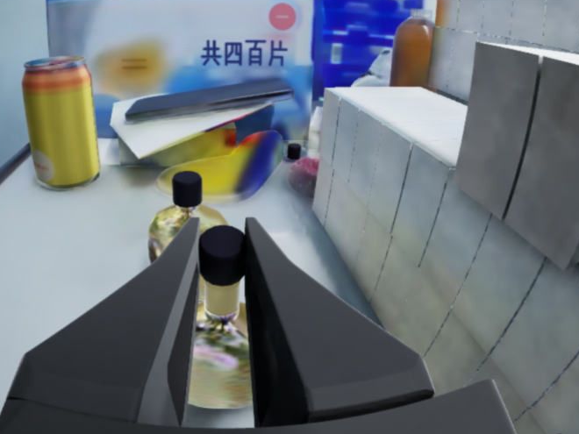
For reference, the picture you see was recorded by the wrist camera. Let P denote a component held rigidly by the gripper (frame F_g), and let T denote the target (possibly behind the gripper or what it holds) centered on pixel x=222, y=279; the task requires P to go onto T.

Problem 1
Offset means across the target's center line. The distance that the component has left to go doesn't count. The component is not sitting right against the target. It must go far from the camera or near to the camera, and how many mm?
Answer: Near to the camera, by 1.9 mm.
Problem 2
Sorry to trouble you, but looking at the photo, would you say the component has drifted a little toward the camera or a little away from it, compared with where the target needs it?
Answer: away
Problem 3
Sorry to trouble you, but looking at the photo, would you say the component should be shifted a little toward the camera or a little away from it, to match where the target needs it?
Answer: toward
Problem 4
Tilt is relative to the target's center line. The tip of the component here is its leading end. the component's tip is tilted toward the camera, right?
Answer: no
